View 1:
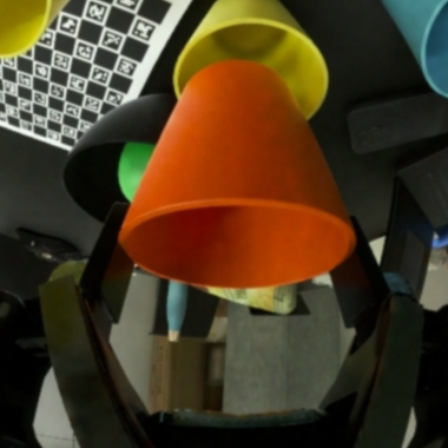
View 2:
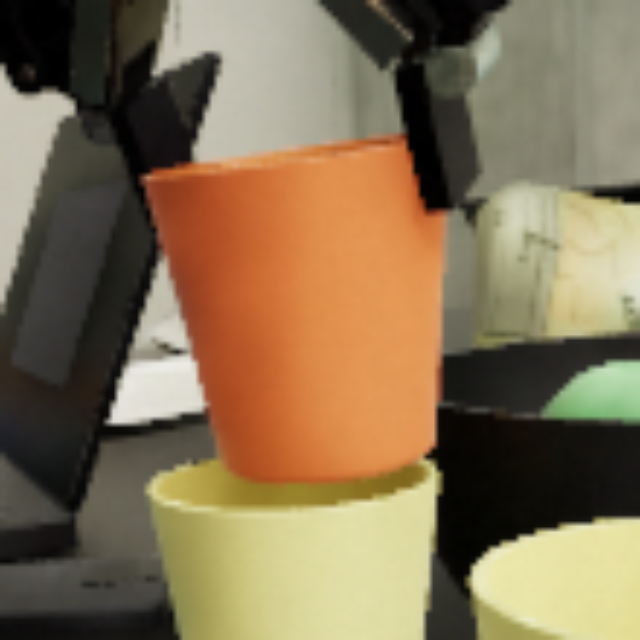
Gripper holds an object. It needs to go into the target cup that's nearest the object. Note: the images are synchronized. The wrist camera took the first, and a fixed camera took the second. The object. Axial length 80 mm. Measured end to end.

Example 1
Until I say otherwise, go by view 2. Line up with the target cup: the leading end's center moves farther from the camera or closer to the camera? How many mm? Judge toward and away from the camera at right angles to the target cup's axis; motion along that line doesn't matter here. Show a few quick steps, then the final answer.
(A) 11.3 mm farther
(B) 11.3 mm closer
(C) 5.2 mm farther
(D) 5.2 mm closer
View 2: leading end at (327, 455), target cup at (291, 476)
View 1: leading end at (237, 107), target cup at (251, 89)
Let g be the gap along the axis, d the offset away from view 2's camera, and s the offset to the right in view 2
s ≈ 10.2 mm
In view 2 it looks 5.3 mm out along the axis: 0.98 g + 0.21 d = 5.3
In view 1 it looks 9.4 mm out along the axis: 0.63 g + 0.72 d + 0.29 s = 9.4
Solving: g = 4.3 mm, d = 5.2 mm
=> D
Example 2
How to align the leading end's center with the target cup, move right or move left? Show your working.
Leading end at (327, 455), target cup at (291, 476)
Gap along the axis ≈ 4.3 mm
Pushed straight in, it lands at (328, 470)
Its miss has a component of 37.8 px right
Scale that way ≈ 3.71 px/mm
Offset = 37.8 / 3.71 = 10.2 mm
=> left
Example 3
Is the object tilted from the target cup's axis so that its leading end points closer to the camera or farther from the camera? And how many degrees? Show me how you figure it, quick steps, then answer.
If it were straight, the object would be seen about 78° from end-on
It's seen about 74° from end-on
Its back end leans 78 - 74 = 4° closer to the camera, so its leading end points farther from the camera
=> farther, 4°
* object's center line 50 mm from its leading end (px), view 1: (237, 187)
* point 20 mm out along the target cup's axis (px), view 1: (252, 117)
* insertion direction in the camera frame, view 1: [0.05, -0.87, 0.49]
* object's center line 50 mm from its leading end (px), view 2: (306, 272)
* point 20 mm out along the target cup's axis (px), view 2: (286, 403)
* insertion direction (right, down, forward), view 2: [0.08, 0.98, 0.20]
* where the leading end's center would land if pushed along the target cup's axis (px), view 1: (237, 102)
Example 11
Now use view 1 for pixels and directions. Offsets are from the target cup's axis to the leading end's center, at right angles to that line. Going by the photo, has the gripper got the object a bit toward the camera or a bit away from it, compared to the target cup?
A bit away from the camera, 8.9 mm.
